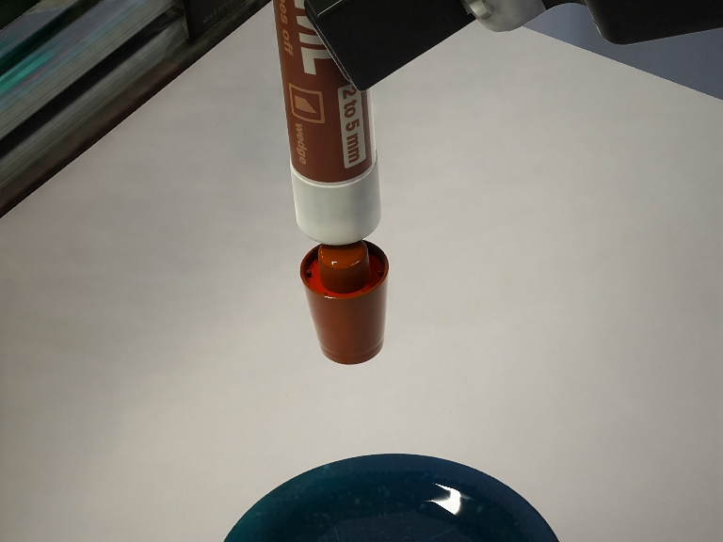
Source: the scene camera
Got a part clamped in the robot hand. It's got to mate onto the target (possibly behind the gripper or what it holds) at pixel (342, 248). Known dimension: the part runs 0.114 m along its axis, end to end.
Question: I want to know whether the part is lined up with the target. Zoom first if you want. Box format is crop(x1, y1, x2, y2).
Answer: crop(240, 50, 490, 300)
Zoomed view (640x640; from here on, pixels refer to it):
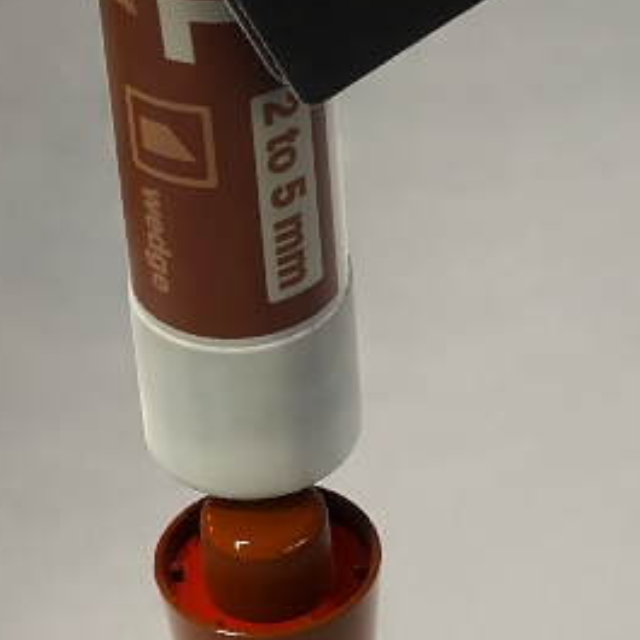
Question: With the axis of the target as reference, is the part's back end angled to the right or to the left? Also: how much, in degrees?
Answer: right, 0.6°
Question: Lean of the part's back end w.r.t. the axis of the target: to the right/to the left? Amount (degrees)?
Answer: right, 0.6°
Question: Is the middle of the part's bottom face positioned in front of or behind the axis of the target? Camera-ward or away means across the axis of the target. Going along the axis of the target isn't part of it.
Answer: behind
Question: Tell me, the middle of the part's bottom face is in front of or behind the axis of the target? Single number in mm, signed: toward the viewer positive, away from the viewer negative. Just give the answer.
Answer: -8.5
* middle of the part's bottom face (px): [254, 426]
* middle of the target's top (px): [262, 507]
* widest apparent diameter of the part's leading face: 219 px
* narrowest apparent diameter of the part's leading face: 146 px
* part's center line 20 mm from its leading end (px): [236, 242]
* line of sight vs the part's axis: 47.7°
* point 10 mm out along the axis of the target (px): [252, 416]
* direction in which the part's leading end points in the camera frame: [0.06, 0.72, 0.70]
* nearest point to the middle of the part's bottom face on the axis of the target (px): [260, 495]
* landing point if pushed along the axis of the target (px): [255, 438]
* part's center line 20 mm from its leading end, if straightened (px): [233, 240]
